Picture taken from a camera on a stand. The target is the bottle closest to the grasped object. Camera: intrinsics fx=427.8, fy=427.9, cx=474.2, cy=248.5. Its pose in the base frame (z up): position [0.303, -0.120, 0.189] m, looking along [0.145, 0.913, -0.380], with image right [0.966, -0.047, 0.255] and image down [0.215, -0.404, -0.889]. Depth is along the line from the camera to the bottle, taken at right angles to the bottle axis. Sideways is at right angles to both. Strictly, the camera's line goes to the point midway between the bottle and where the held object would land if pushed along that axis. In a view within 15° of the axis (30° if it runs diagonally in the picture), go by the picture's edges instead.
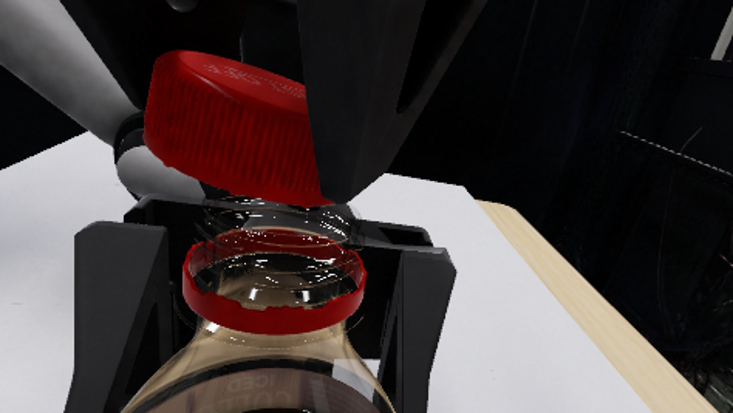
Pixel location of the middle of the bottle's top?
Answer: [288, 206]

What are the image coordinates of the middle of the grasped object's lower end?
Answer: [259, 165]

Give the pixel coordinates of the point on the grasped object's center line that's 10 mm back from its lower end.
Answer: [274, 104]

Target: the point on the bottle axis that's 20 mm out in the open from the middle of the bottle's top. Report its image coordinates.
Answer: [299, 86]

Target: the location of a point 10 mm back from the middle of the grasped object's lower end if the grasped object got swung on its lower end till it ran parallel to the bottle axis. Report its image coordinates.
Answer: [263, 101]

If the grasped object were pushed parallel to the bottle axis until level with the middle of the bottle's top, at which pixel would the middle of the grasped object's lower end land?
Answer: [256, 205]

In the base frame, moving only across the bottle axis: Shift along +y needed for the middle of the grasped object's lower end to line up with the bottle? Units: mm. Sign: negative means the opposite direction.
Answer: 2.2

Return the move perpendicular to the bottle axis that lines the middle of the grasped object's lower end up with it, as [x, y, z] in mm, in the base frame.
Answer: [4.3, 2.2, 0.0]

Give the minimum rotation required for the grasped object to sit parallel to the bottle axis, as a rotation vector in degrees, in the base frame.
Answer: [1, -9, 0]

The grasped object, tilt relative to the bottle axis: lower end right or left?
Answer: Left

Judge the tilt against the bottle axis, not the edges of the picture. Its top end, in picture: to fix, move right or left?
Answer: left

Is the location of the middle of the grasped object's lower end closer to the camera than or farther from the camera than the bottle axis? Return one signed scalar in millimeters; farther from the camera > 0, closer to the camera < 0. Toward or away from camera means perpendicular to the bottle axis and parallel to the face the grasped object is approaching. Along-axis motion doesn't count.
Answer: -0.7

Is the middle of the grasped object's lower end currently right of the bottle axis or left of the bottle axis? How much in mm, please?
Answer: Left, 4.7 mm

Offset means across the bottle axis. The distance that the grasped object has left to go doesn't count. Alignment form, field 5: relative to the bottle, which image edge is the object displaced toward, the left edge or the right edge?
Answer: Left edge

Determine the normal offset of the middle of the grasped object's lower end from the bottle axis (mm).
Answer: 4.8 mm
